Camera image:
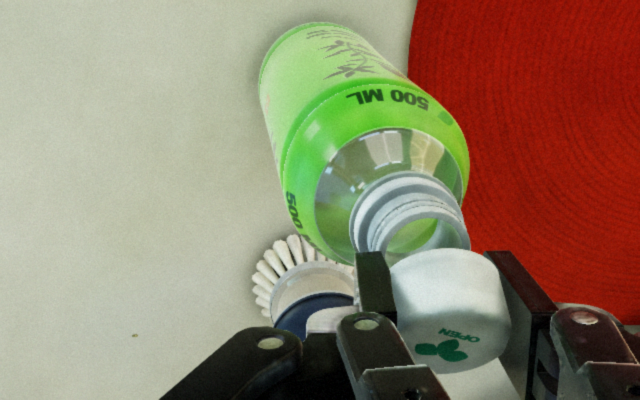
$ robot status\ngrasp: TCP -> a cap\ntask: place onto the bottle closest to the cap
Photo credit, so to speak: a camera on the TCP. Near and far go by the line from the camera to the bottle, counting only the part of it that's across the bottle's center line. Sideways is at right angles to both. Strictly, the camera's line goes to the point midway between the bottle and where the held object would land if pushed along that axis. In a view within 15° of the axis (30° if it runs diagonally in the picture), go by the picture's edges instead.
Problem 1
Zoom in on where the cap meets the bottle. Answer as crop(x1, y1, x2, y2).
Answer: crop(310, 150, 520, 360)
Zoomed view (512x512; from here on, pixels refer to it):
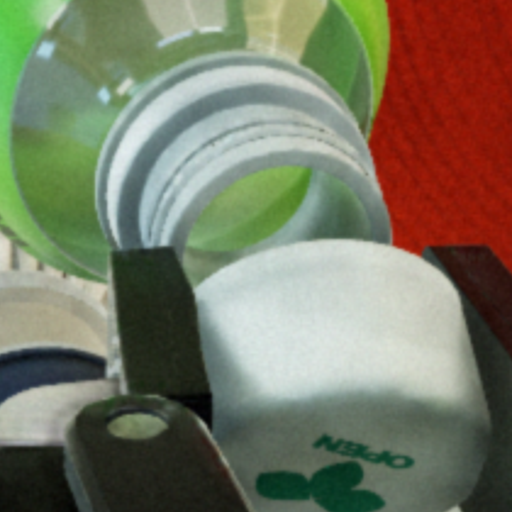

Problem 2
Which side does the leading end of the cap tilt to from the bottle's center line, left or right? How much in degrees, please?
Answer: 17° right

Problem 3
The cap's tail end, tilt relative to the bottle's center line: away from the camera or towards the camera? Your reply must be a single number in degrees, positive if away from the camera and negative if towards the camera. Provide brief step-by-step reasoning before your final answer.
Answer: Leading end at (312, 326)
10 mm back along its center line: (327, 410)
If it were straight, that would be at (343, 379)
The difference has a component of 24.4 px away from the camera
At about 8.46 px/mm, that's 24.4 / 8.46 = 2.9 mm
Its tail end leans asin(2.9 / 10) = 17° that way, so its leading end points towards the camera
Final answer: 17

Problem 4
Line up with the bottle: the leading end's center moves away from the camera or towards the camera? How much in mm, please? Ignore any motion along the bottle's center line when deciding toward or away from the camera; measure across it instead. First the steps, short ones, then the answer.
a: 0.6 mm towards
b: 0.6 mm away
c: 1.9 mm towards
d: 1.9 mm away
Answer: Leading end at (312, 326), bottle at (279, 256)
Gap along the axis ≈ 11.5 mm
Pushed straight on, it lands at (279, 273)
Its miss has a component of 14.9 px away from the camera
Scale that way ≈ 7.89 px/mm
Offset = 14.9 / 7.89 = 1.9 mm
Final answer: c

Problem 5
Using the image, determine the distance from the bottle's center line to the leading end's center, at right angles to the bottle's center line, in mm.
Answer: 2.1
